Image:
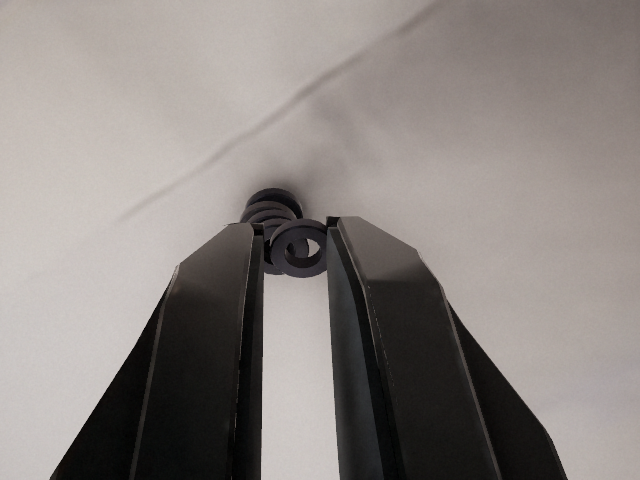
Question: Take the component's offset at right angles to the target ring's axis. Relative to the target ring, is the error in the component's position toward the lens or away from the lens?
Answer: Toward the lens
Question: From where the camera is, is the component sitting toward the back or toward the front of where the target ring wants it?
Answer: front
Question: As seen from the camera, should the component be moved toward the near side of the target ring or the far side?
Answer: far
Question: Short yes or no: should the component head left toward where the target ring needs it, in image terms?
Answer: Yes
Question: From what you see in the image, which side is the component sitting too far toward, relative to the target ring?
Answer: The right
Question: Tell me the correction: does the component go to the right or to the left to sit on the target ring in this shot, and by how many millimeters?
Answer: To the left, 3.7 millimeters
